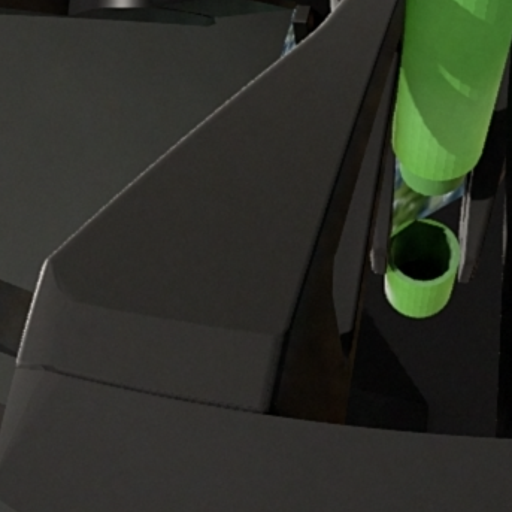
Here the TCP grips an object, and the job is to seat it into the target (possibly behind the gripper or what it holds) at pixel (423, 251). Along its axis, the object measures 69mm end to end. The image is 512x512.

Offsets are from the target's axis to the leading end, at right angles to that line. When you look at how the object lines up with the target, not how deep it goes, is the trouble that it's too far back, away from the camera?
Yes
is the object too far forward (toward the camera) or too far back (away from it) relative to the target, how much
too far back, 7.1 mm
